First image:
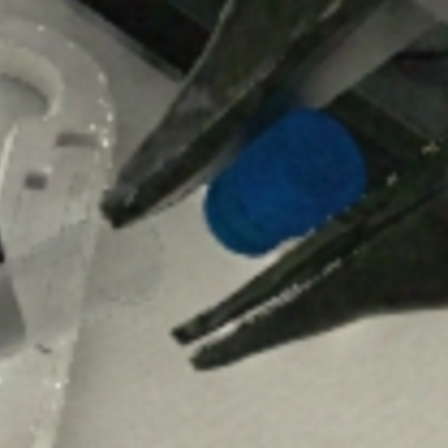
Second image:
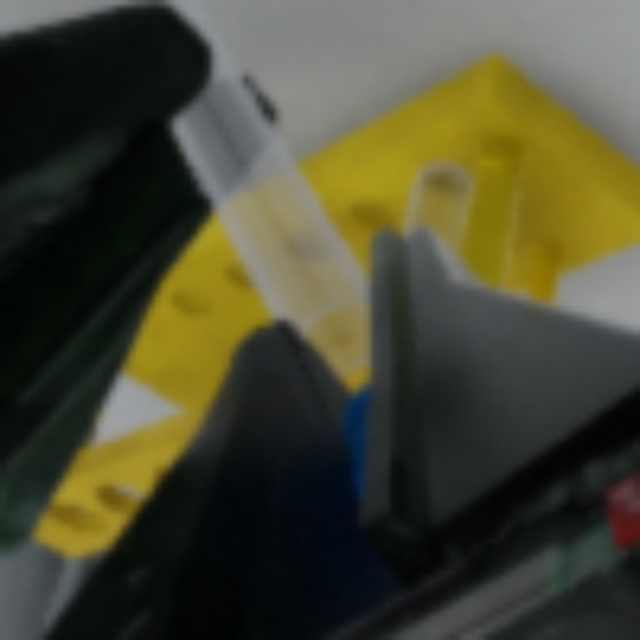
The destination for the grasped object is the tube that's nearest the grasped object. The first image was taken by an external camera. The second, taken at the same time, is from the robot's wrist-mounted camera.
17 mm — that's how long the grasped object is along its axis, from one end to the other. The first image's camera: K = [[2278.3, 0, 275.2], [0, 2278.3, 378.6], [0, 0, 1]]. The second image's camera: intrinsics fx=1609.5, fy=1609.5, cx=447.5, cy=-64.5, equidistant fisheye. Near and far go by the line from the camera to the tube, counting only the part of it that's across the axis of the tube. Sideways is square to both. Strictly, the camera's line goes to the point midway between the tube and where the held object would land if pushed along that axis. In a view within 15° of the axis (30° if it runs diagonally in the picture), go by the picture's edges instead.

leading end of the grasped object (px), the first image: (235, 219)
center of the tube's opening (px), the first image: (124, 254)
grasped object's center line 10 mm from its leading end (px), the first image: (286, 184)
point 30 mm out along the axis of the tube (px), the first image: (266, 187)
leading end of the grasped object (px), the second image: (390, 403)
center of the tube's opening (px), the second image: (343, 338)
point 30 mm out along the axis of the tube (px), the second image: (461, 531)
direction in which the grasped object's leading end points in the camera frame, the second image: [-0.30, -0.51, 0.81]
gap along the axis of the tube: 15.5 mm
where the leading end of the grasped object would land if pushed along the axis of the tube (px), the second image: (331, 306)
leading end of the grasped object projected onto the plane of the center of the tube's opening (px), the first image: (165, 252)
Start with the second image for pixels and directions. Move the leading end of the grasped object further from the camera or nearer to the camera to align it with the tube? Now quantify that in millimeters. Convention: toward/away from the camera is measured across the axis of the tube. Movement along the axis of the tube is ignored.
5.9 mm further
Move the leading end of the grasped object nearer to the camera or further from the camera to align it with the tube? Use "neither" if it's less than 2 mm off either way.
further
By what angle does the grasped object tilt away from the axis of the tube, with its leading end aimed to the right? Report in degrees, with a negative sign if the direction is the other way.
8
